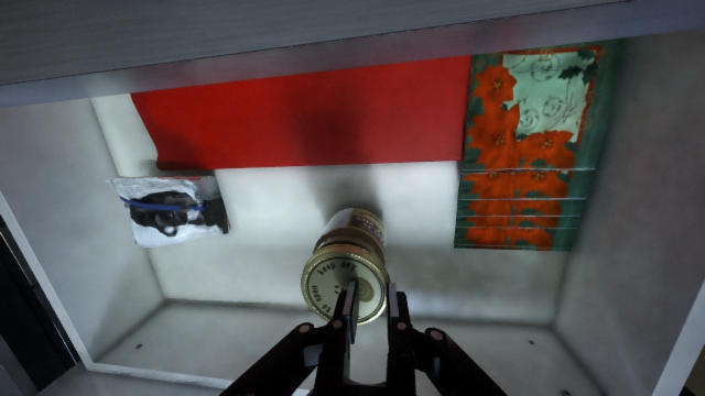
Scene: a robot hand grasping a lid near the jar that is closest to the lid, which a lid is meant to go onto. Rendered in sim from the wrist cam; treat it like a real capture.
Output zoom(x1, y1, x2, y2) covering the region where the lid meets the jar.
zoom(270, 200, 440, 370)
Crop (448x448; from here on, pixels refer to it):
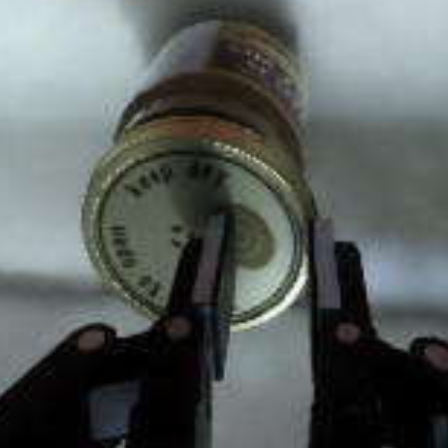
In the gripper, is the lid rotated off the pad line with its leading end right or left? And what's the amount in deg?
Unclear from this view: probably between 20° left and 10° right. A closer look or another angle would help.
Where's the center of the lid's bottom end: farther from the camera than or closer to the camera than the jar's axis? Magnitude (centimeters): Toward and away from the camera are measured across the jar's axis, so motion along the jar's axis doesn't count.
0.69 cm closer
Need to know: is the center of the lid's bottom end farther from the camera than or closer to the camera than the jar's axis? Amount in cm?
0.69 cm closer
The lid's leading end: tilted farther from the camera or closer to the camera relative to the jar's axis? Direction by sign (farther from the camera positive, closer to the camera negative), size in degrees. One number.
+1
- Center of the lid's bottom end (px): (200, 221)
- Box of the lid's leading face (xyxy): [87, 115, 319, 315]
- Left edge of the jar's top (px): (107, 163)
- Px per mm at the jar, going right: 2.9
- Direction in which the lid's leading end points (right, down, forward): [0.14, -0.29, 0.95]
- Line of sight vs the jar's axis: 37°
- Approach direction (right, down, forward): [0.15, -0.30, 0.94]
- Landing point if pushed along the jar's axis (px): (211, 178)
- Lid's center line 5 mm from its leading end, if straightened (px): (197, 232)
